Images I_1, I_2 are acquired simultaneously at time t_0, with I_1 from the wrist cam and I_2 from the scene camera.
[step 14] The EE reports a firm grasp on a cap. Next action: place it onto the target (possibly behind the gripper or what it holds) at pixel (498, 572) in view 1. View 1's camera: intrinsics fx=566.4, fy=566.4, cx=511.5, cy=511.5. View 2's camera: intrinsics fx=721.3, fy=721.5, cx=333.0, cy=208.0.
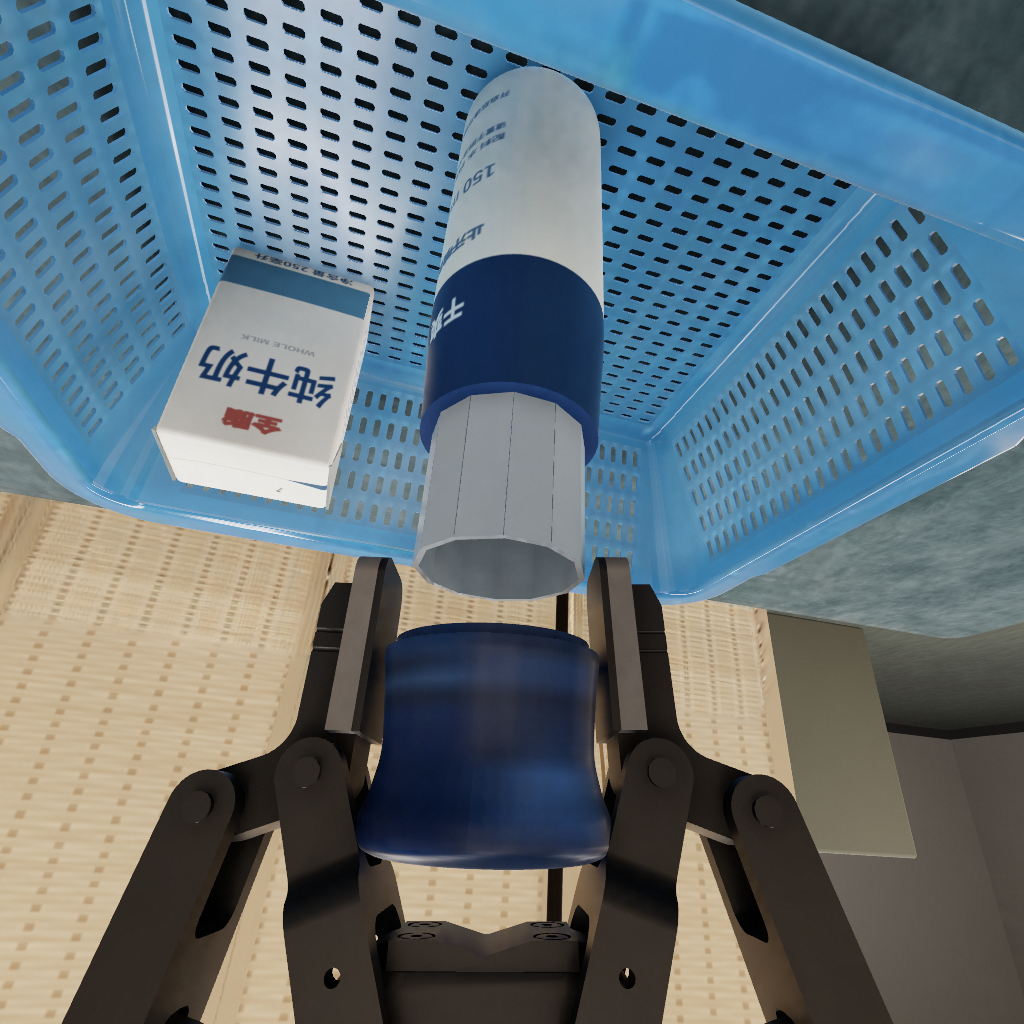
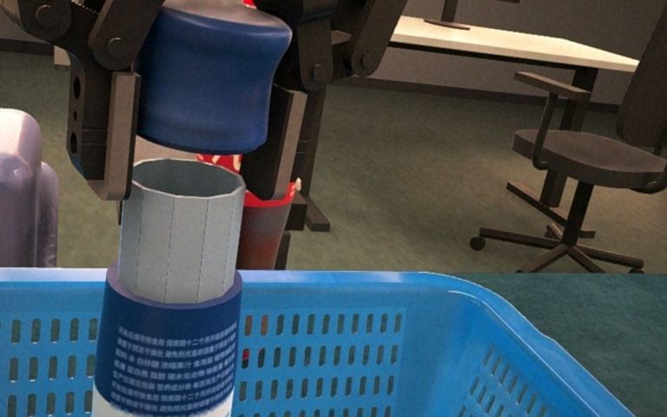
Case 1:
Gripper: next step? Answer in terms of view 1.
Swing the cap's tail end 3° towards the camera, pivoting on its leading end. Shift the cap 2.7 mm towards the camera. Then push it straight on.
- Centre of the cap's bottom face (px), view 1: [493, 646]
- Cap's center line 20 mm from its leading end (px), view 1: [488, 746]
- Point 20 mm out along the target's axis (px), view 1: [491, 661]
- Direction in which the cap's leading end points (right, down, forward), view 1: [0.03, -0.90, 0.43]
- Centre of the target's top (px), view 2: [185, 176]
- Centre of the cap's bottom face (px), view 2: [193, 131]
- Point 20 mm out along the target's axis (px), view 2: [191, 116]
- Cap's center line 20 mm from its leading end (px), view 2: [203, 69]
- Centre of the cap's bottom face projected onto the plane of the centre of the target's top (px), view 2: [188, 179]
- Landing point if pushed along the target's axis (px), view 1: [498, 577]
